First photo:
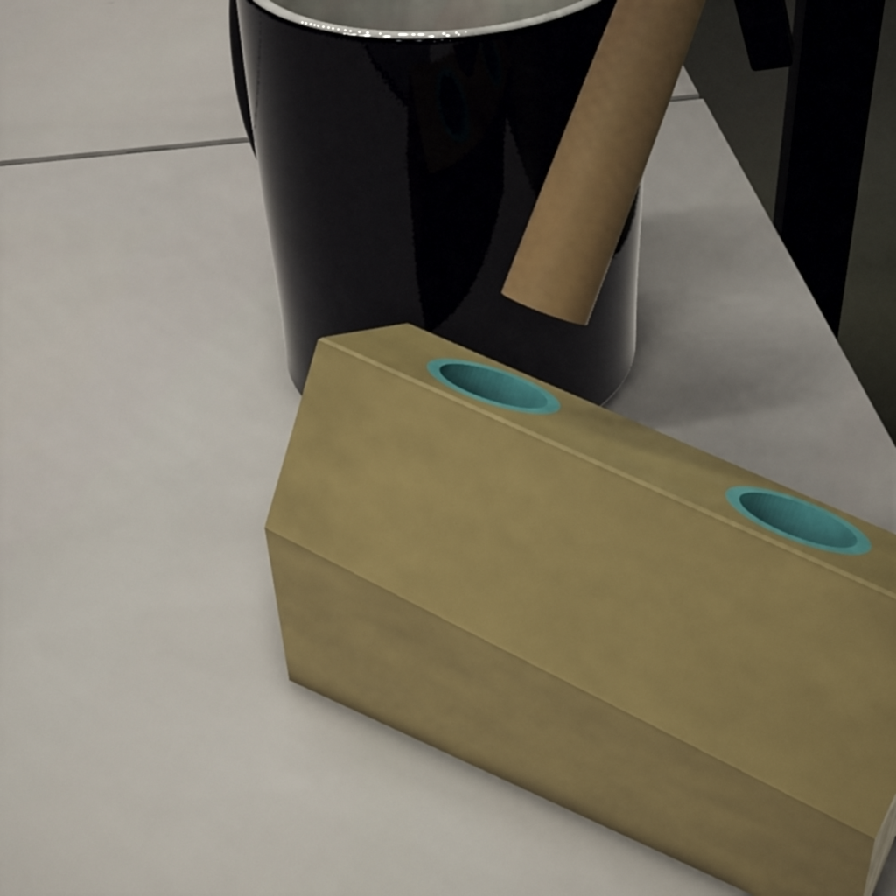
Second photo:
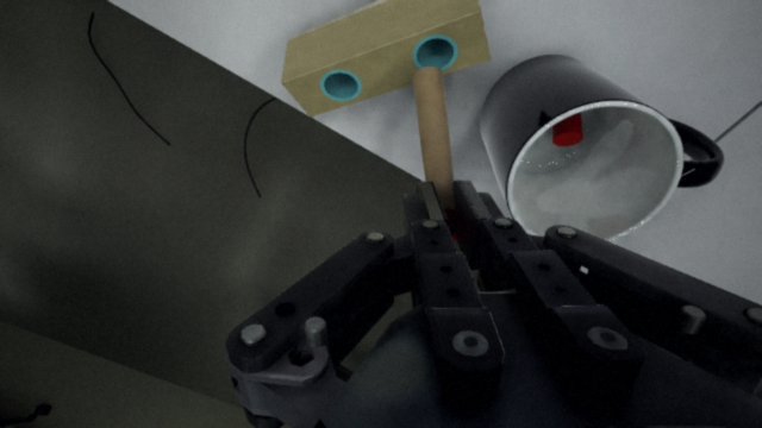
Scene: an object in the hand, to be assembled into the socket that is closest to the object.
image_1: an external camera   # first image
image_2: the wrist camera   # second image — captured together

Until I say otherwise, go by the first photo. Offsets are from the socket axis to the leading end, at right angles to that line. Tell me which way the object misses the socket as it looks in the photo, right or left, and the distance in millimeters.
Right, 4 millimeters
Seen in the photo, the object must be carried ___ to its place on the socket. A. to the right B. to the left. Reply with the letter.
B
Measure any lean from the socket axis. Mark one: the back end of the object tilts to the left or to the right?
right
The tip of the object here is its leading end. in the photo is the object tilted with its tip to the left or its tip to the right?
left
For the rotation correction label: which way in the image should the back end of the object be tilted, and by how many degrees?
Left, 3°
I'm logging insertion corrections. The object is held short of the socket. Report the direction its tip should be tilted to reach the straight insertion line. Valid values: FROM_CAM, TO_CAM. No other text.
FROM_CAM
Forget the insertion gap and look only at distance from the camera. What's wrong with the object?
Too close to the camera.
